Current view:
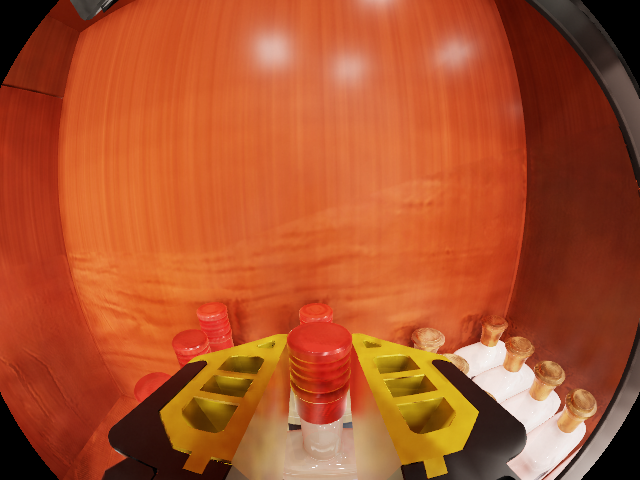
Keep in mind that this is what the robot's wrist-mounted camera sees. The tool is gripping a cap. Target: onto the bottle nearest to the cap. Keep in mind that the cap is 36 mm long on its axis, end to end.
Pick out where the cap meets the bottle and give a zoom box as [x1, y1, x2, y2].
[250, 310, 400, 460]
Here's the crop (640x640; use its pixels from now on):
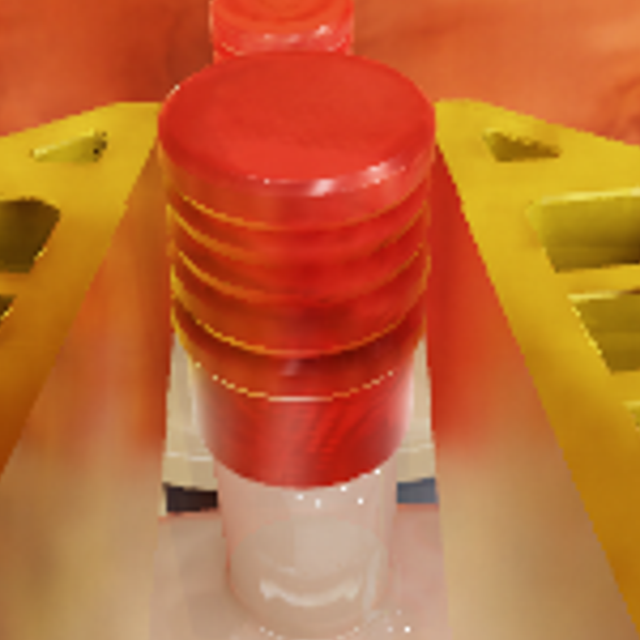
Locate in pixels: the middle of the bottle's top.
(304, 425)
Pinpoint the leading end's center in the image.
(302, 414)
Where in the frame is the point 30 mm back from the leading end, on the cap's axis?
(297, 173)
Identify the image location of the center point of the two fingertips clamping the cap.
(297, 148)
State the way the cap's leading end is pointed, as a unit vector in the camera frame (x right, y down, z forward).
[0.02, 0.99, 0.15]
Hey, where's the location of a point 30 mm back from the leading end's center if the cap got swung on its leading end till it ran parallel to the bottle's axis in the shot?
(294, 189)
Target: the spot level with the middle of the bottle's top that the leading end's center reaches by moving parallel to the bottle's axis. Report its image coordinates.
(302, 423)
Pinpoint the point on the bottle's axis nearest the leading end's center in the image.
(304, 416)
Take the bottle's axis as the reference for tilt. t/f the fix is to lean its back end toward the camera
true
